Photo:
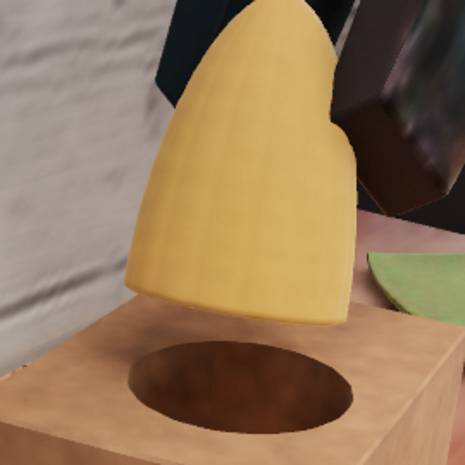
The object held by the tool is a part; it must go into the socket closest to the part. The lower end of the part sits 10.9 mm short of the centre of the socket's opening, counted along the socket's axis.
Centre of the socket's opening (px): (241, 384)
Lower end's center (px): (234, 305)
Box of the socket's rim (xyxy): [127, 341, 352, 433]
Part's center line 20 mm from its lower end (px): (257, 163)
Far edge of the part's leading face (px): (234, 294)
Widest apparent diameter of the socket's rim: 227 px
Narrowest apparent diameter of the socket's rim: 91 px
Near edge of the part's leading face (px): (235, 317)
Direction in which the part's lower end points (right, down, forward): [-0.17, 0.95, 0.26]
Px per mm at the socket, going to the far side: 2.7
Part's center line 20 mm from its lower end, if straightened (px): (245, 167)
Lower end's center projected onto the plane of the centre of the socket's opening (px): (229, 374)
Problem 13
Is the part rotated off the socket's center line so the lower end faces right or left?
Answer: Left
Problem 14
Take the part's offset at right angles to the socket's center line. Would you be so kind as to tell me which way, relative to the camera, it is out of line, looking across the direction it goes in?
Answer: Away from the camera
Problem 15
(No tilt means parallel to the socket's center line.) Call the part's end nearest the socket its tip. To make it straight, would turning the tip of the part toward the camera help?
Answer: No
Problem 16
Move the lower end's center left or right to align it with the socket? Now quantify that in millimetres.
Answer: 1.8 mm right
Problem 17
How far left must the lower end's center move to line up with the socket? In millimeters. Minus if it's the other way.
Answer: -1.8
